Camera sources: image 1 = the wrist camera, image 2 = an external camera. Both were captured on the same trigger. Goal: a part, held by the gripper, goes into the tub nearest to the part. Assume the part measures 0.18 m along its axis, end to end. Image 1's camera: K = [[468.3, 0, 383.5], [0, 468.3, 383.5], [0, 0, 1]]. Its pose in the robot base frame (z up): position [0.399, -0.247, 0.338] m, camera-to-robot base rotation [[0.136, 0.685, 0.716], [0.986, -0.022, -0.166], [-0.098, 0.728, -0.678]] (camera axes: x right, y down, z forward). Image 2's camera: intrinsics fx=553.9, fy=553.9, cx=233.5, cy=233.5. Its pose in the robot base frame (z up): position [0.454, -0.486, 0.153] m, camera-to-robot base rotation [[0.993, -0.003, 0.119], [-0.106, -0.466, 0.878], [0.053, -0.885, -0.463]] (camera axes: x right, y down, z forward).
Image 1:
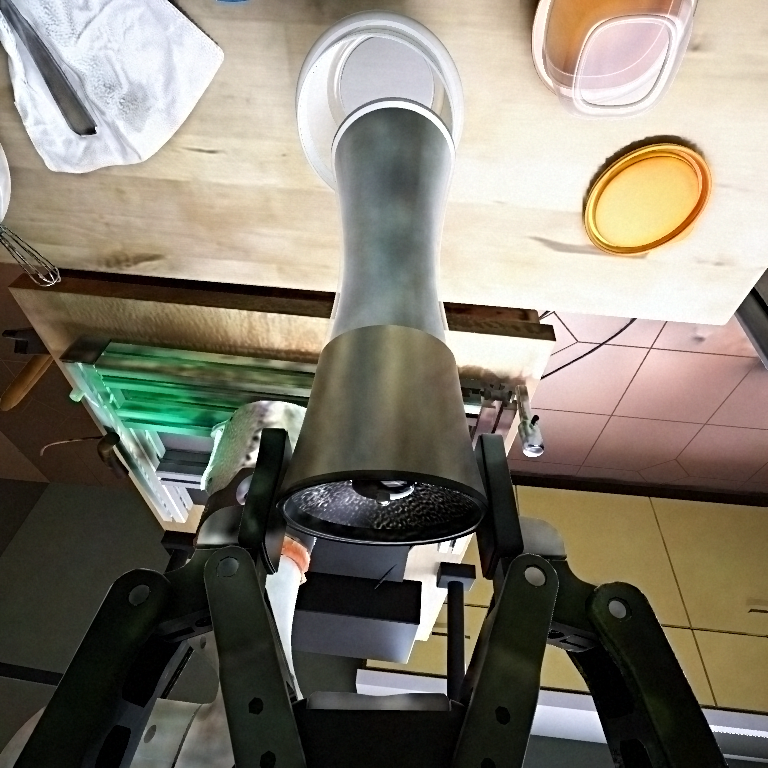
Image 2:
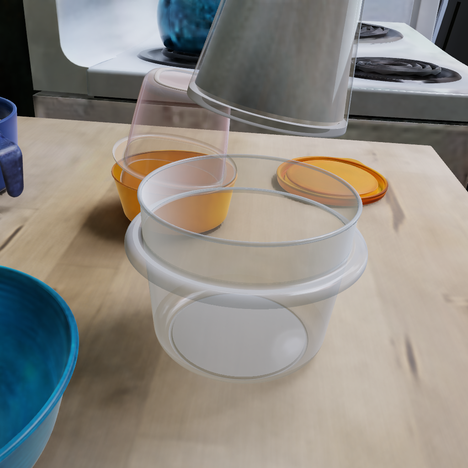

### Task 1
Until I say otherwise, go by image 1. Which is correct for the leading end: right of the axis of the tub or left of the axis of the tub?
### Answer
right
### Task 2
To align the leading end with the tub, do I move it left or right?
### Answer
left
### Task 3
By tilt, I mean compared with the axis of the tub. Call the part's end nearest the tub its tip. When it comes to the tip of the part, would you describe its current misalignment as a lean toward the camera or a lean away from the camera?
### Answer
Toward
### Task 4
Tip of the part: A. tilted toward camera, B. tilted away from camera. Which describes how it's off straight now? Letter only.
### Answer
A
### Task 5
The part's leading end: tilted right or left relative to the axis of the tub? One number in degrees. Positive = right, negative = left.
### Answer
-6
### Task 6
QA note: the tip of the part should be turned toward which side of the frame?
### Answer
Right
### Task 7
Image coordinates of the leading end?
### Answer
(393, 161)
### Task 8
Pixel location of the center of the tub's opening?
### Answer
(374, 131)
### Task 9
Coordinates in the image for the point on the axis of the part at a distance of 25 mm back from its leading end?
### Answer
(392, 192)
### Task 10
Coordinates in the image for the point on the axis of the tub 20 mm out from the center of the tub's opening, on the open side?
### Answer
(370, 145)
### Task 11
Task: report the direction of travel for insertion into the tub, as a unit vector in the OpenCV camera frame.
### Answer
[0.10, -0.73, 0.68]
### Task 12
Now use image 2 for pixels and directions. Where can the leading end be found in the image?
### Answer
(266, 111)
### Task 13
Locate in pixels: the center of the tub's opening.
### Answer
(249, 191)
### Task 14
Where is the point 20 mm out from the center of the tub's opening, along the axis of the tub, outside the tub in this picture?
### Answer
(253, 141)
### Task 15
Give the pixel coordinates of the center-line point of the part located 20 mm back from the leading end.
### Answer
(279, 58)
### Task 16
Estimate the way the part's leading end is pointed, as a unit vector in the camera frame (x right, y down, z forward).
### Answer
[-0.22, 0.89, 0.39]
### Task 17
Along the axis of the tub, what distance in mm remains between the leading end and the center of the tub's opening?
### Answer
28.1 mm
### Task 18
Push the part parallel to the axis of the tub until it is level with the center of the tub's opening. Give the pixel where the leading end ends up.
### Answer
(260, 180)
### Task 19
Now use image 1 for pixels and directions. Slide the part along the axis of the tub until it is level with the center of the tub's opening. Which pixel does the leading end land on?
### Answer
(397, 140)
